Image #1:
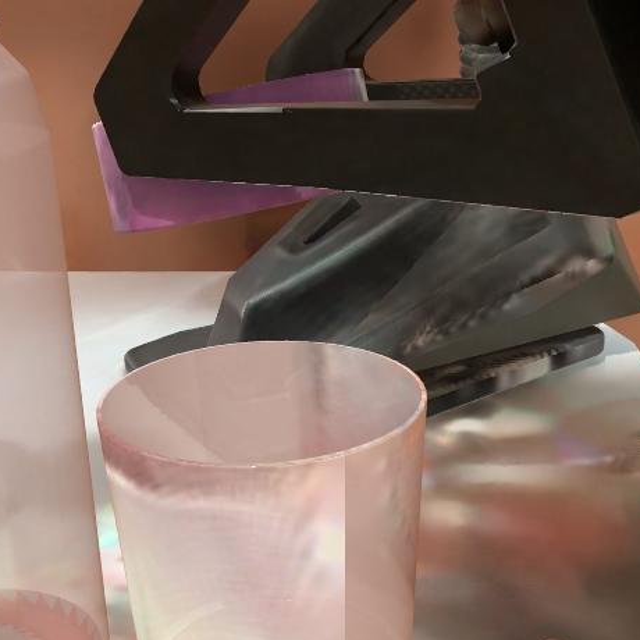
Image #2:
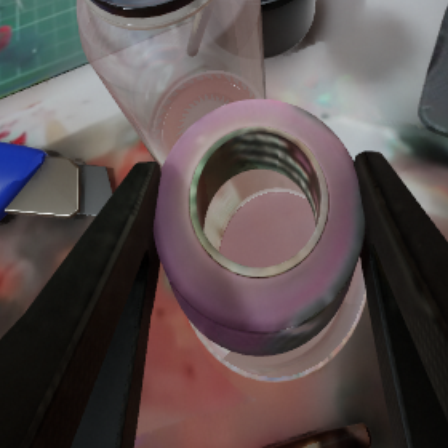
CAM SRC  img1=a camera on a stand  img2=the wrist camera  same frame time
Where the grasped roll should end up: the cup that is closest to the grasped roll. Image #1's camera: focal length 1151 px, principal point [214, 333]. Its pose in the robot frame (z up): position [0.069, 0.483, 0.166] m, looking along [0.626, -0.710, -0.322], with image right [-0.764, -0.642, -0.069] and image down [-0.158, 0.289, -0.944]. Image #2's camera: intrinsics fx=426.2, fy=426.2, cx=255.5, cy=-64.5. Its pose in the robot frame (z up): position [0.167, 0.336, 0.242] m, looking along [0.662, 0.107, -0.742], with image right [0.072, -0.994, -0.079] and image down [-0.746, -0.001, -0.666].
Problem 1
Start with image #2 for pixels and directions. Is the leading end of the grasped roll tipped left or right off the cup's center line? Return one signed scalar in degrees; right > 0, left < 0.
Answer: -3
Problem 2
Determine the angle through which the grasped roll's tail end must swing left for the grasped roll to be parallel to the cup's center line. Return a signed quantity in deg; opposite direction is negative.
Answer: 3
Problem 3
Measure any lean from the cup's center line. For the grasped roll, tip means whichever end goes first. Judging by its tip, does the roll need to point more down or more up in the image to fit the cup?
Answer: up
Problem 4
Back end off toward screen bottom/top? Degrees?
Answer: Toward screen top, 12°
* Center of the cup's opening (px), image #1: [260, 395]
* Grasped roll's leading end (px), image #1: [248, 205]
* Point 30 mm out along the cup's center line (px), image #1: [249, 220]
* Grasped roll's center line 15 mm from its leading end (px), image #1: [228, 110]
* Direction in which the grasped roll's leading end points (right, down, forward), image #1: [0.20, 0.97, 0.15]
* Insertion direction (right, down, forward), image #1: [0.07, 0.94, 0.32]
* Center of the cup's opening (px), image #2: [271, 242]
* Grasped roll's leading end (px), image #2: [259, 226]
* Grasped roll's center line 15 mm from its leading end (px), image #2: [258, 196]
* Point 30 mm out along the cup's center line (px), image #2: [264, 225]
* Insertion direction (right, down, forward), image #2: [0.08, 0.67, 0.74]
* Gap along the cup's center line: 33 mm
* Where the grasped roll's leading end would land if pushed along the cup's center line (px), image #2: [268, 244]
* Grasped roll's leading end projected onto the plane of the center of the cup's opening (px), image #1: [259, 397]
